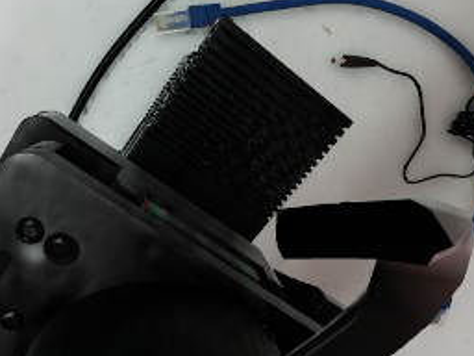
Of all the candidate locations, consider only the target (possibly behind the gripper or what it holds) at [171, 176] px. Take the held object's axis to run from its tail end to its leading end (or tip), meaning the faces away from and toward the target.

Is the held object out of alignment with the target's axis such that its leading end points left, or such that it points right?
right
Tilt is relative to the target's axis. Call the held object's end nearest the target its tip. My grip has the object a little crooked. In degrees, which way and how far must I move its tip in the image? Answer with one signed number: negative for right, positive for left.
10°
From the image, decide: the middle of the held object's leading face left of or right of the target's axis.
left
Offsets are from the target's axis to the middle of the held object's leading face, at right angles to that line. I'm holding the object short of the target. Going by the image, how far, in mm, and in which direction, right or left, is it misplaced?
5.3 mm, left
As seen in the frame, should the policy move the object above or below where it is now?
Below
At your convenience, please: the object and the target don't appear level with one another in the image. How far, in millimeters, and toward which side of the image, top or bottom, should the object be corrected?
Toward the bottom, 2.6 mm
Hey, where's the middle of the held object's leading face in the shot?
(181, 195)
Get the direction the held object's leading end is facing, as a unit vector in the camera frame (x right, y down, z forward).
[-0.02, -0.31, 0.95]
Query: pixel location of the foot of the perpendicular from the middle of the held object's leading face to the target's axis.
(191, 199)
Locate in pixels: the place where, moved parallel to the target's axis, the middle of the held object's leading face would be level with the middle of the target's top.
(163, 172)
